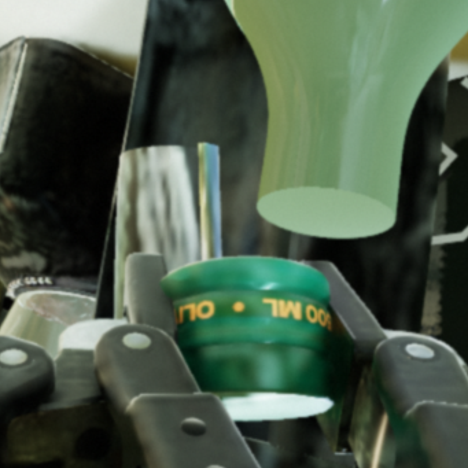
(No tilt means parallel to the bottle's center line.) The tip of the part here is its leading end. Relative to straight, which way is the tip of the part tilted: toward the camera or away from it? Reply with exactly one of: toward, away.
away

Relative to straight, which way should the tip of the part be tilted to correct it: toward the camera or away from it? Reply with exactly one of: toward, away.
toward

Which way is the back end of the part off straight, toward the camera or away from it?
Toward the camera, by 2°.

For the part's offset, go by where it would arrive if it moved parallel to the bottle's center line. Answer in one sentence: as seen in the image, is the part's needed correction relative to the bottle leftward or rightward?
Its needed correction is rightward.

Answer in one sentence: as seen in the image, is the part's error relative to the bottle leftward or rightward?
Its error is leftward.

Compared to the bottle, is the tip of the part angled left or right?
Left.
